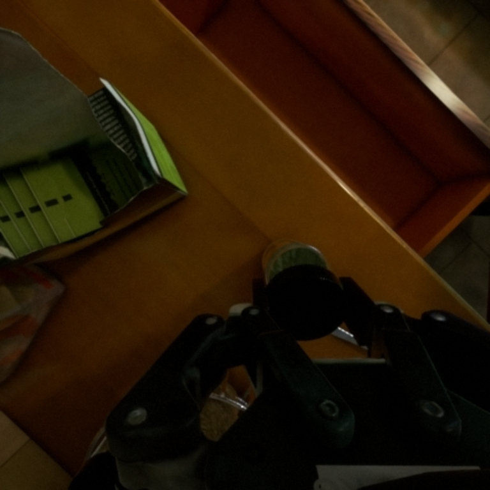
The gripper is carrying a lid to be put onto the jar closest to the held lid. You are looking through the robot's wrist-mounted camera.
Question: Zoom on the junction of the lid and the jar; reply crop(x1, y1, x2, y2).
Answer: crop(240, 220, 380, 360)
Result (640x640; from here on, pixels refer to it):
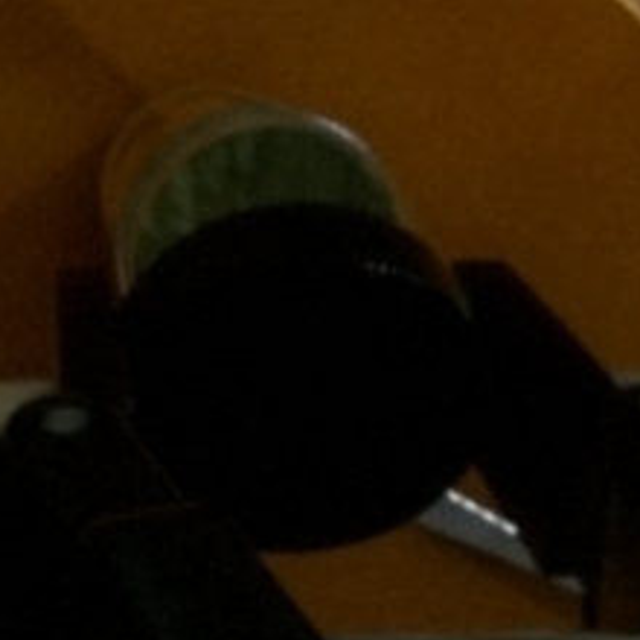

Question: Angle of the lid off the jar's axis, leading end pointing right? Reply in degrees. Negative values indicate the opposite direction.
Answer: -1

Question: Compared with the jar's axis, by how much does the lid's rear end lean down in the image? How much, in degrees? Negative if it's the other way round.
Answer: 25

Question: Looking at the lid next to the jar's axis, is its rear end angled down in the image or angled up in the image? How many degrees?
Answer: 25 degrees down

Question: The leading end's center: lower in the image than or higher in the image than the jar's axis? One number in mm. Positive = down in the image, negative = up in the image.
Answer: 8.3
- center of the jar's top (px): (268, 257)
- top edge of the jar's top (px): (269, 126)
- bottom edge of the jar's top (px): (266, 386)
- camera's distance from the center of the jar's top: 18.9 cm
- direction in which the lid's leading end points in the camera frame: [0.01, -0.48, 0.88]
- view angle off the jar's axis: 13 degrees

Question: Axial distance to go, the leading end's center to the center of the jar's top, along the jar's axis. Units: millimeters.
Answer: Can't tell exactly from nearly end-on: probably 14 to 34 mm. A side view would settle it.
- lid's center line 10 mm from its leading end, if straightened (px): (301, 373)
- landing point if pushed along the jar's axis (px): (259, 314)
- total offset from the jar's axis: 8.4 mm
